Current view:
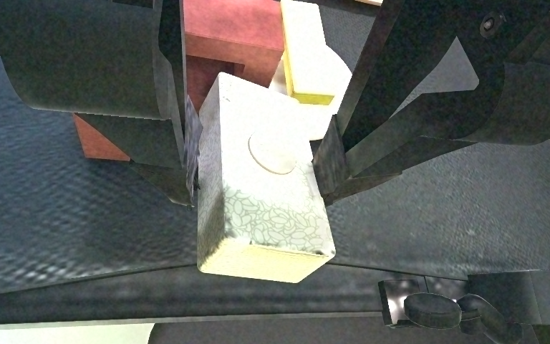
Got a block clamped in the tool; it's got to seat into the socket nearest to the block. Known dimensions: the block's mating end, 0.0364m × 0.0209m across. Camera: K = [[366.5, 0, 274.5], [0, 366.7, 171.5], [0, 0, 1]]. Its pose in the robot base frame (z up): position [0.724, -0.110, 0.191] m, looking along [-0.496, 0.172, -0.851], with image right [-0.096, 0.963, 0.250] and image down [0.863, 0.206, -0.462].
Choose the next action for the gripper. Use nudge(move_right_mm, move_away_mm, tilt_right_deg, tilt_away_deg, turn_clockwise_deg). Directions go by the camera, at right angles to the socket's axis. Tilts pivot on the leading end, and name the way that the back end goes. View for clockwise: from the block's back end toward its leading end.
nudge(-23.0, -5.9, -3, 10, -14)

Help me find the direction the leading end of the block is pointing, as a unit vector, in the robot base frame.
[-0.97, -0.18, -0.19]

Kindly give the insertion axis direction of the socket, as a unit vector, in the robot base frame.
[-0.99, -0.16, 0.00]

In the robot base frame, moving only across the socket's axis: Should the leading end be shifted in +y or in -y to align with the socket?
-y

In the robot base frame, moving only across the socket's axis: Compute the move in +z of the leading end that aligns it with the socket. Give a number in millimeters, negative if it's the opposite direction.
3.0

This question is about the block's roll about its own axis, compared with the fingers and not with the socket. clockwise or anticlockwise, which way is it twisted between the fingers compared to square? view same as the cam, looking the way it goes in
clockwise

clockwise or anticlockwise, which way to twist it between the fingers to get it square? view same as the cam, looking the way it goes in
anticlockwise

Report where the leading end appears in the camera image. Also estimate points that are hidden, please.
(249, 104)

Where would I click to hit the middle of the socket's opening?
(192, 76)

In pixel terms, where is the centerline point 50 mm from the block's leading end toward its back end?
(263, 207)

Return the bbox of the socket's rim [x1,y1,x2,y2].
[140, 47, 245, 100]

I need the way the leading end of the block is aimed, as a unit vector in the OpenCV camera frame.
[-0.13, -0.78, 0.61]

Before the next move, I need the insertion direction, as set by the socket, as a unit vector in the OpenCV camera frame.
[-0.06, -0.88, 0.46]

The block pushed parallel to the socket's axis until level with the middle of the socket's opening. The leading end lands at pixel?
(249, 88)

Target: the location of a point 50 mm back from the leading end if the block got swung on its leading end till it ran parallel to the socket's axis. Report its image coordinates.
(254, 219)
